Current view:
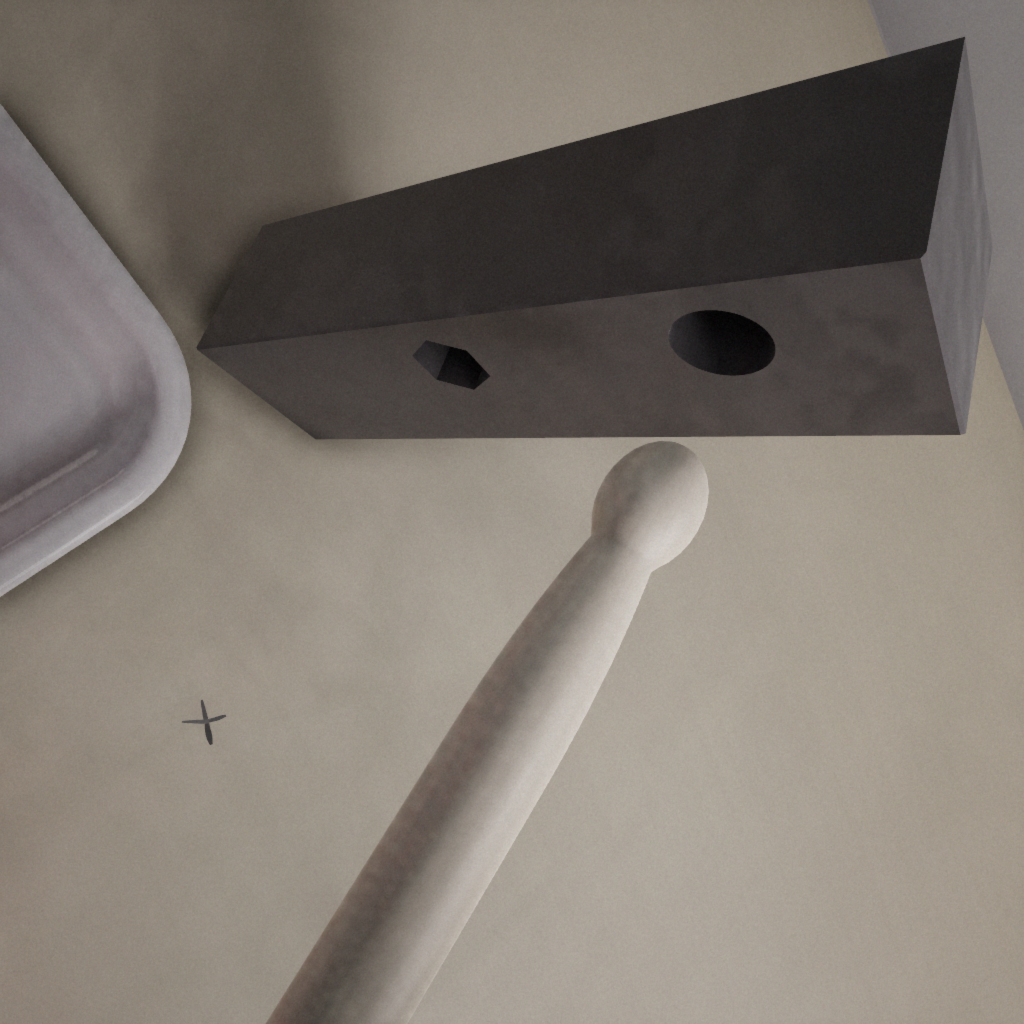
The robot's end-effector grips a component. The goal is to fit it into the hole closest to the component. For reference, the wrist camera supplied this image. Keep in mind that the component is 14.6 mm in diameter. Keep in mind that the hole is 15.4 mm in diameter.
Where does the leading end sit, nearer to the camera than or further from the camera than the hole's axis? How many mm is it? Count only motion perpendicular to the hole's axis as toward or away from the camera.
further, 2.5 mm

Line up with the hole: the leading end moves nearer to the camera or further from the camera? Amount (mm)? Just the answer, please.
nearer, 2.5 mm

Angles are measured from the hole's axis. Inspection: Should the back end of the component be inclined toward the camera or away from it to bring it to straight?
The back end should be inclined 4° toward the camera.

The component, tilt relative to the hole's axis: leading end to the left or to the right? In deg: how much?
right, 14°

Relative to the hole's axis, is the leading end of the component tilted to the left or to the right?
right

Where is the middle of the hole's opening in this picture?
(720, 344)

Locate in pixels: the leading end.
(684, 449)

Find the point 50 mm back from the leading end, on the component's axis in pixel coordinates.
(493, 763)

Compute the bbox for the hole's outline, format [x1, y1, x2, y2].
[668, 310, 775, 375]

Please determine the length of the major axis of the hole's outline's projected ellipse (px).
108 px

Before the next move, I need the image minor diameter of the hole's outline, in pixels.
63 px

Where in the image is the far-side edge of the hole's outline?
(712, 373)

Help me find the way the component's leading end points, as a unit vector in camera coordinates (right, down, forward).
[0.53, -0.82, 0.22]

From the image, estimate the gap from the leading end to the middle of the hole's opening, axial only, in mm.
16.6 mm

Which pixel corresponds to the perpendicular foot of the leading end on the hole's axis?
(693, 442)

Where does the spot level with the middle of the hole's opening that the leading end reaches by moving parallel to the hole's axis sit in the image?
(711, 352)
